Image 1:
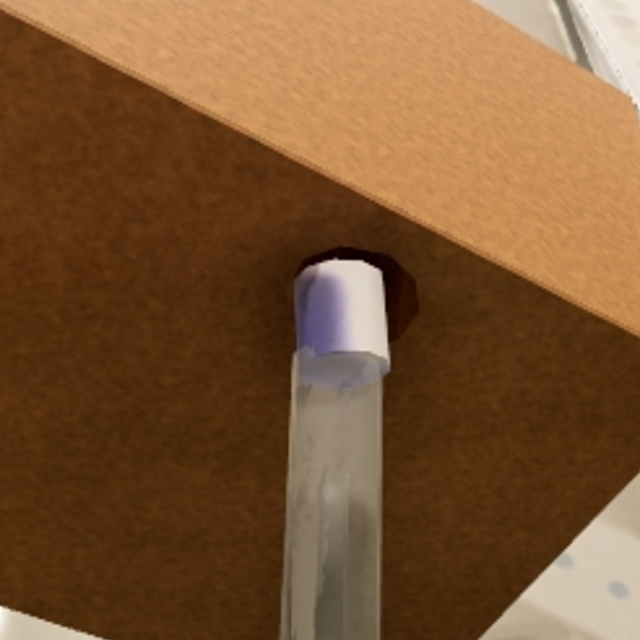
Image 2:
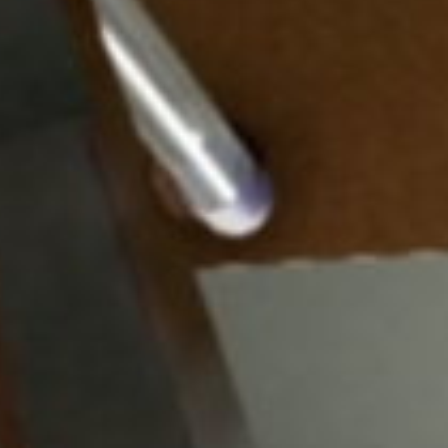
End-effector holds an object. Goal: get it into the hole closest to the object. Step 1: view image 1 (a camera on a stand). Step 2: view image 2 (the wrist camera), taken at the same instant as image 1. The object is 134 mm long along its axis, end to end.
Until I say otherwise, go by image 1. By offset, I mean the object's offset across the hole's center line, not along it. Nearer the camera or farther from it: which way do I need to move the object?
Farther from it.

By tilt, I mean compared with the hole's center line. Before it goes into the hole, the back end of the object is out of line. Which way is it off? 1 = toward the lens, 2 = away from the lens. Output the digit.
2

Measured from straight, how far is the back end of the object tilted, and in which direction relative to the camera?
24°, away from the camera
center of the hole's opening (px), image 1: (353, 299)
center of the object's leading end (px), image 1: (339, 278)
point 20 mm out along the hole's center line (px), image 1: (348, 446)
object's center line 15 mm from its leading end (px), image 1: (335, 433)
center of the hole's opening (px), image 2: (209, 170)
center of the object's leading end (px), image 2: (238, 199)
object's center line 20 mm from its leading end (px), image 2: (190, 138)
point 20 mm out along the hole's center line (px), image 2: (203, 179)
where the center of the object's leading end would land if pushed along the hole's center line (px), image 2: (238, 197)
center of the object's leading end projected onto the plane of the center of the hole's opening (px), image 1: (340, 261)

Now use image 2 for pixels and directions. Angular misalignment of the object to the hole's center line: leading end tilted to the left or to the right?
right

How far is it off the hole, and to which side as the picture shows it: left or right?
3 mm to the right

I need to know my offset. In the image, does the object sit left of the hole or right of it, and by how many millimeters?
Right of it, 3 mm
